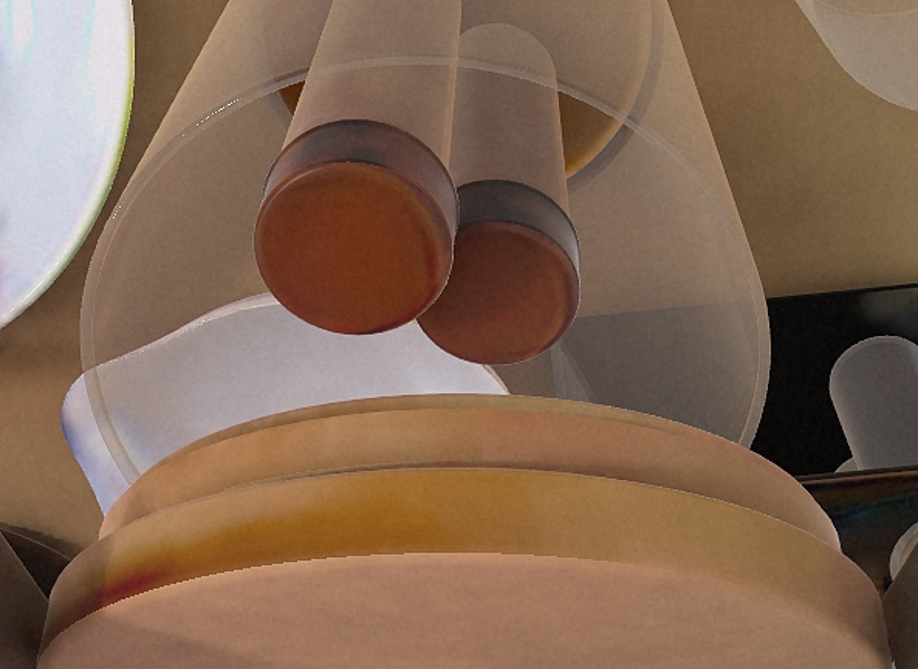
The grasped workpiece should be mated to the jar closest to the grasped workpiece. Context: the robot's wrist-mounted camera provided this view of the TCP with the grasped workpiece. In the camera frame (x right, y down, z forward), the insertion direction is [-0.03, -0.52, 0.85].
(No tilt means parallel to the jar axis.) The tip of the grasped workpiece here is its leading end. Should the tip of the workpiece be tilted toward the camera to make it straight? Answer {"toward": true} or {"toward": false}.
{"toward": false}

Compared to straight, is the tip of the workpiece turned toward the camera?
Yes

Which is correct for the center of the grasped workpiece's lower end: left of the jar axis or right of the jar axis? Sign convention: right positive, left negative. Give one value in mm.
+7

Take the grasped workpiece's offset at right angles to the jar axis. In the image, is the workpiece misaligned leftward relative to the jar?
No

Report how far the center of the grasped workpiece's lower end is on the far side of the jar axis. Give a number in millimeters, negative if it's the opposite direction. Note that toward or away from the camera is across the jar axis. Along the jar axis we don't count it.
+9
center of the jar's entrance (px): [429, 382]
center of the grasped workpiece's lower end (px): [474, 559]
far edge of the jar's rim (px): [419, 627]
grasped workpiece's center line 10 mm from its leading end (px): [472, 634]
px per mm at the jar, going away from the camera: 5.8
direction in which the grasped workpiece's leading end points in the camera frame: [-0.01, -0.85, 0.52]
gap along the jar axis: 27 mm
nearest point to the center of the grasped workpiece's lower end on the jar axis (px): [419, 501]
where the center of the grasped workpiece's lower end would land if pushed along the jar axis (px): [477, 437]
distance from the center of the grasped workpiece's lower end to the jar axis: 12 mm
